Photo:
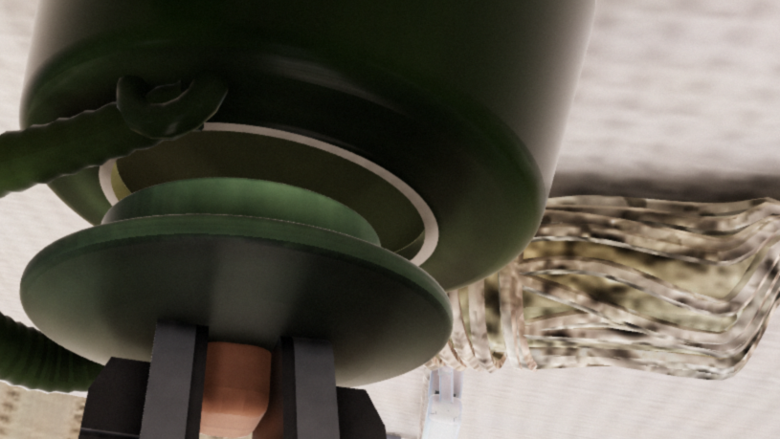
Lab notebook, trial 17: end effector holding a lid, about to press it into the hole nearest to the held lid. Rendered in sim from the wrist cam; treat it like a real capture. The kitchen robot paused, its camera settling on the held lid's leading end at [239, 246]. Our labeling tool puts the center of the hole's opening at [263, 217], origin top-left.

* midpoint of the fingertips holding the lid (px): [229, 413]
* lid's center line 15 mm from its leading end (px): [231, 341]
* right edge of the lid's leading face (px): [377, 260]
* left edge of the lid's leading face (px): [100, 232]
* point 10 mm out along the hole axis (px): [251, 272]
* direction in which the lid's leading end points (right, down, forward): [0.08, -0.87, 0.49]
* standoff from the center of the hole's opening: 10.2 mm
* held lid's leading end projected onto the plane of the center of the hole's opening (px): [252, 187]
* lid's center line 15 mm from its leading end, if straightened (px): [217, 340]
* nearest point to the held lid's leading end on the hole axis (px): [251, 273]
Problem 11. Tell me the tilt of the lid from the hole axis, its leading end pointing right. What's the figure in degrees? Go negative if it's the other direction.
-8
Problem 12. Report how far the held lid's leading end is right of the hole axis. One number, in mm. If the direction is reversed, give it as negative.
-2.8
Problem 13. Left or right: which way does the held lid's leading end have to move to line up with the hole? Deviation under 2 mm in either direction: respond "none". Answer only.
right
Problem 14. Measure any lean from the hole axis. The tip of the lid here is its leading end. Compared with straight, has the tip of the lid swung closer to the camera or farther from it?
farther
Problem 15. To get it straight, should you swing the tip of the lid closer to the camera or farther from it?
closer
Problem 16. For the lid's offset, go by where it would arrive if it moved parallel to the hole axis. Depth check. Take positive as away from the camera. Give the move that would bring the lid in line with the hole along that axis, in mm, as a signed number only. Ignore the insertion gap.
+9.8
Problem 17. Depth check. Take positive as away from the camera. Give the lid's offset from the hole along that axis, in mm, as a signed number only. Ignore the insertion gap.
-9.8
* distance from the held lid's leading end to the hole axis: 10.1 mm
